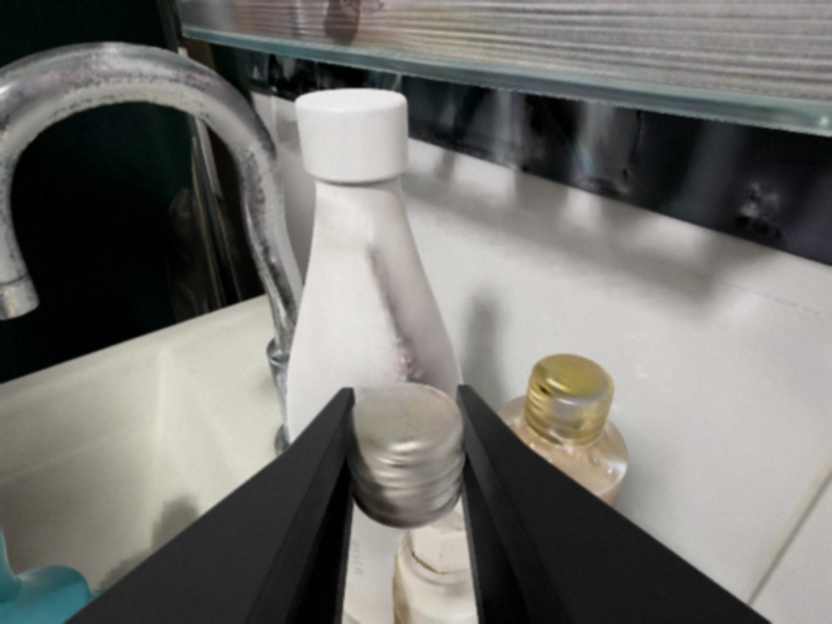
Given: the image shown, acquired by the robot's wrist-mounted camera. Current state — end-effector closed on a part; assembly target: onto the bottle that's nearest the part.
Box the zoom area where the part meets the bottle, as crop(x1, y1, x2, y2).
crop(280, 374, 530, 624)
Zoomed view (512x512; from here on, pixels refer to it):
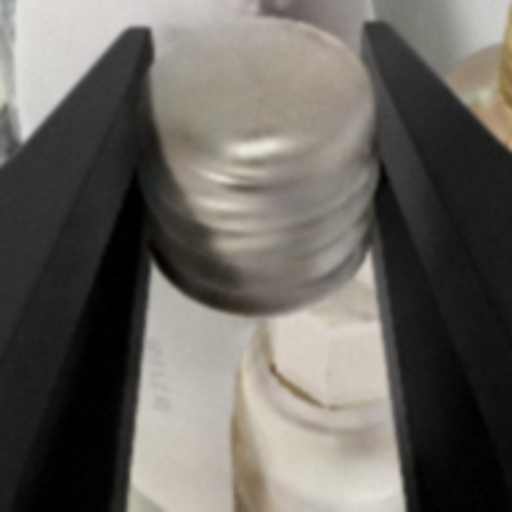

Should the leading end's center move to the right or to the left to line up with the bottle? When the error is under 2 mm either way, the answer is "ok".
Right

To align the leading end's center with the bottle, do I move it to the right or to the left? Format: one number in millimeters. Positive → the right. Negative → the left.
10.4

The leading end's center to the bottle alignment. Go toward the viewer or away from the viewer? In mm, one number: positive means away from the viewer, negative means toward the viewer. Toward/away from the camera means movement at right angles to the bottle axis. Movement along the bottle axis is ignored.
7.0

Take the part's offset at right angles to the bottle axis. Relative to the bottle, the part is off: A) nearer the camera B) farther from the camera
A
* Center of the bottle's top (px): (343, 264)
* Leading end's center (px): (258, 213)
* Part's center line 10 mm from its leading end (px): (259, 151)
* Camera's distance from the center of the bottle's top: 13.6 cm
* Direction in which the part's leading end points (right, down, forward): [-0.02, 0.85, 0.53]
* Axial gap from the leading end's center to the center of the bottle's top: 18.7 mm
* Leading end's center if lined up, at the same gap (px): (348, 166)
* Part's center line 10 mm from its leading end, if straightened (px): (257, 153)
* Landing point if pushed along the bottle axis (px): (260, 311)
